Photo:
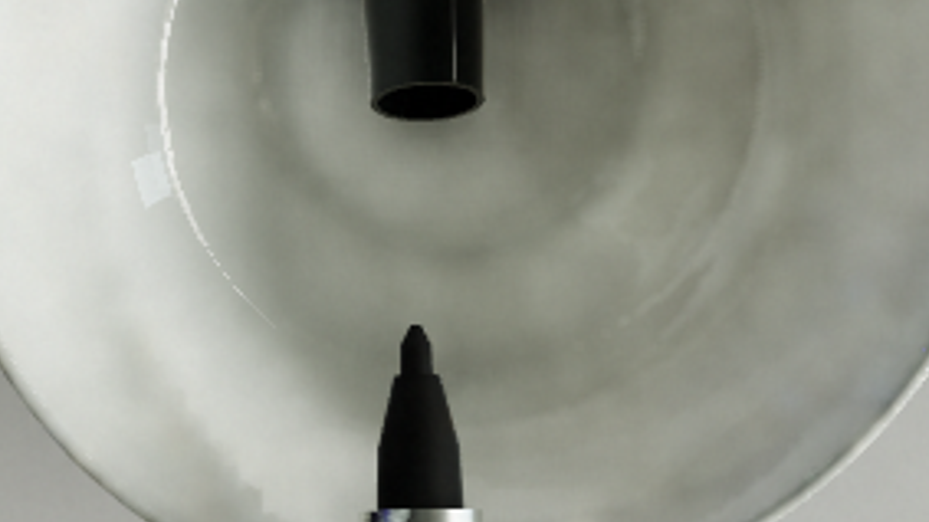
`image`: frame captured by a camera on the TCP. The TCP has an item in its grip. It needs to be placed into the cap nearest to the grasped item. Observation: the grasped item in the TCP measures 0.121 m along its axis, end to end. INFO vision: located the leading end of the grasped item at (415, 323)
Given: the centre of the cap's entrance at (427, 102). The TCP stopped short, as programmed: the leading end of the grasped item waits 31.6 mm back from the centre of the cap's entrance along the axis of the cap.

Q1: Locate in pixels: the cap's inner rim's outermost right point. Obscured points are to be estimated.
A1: (477, 100)

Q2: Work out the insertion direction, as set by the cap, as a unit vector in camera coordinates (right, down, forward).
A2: [-0.02, -0.99, 0.15]

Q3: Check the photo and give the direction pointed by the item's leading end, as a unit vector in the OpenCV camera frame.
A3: [-0.02, -0.99, 0.14]

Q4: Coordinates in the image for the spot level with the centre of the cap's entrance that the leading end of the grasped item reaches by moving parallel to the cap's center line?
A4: (409, 86)

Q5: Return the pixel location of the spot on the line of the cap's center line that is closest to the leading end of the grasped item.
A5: (434, 332)

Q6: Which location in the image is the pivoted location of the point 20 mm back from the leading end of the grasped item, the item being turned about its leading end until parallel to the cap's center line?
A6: (419, 481)

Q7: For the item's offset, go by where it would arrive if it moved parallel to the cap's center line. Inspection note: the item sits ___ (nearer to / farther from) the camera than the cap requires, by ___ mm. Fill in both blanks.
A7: Nearer to, 6.4 mm

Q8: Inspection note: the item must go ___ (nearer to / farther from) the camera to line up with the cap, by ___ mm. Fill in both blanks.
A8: Farther from, 6.4 mm

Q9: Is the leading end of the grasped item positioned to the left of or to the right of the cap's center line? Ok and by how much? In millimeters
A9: left, 2.3 mm

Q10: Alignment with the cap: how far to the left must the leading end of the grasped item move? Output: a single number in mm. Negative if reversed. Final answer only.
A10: -2.3

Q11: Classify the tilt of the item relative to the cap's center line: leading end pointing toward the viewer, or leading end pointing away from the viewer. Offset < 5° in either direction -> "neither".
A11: neither
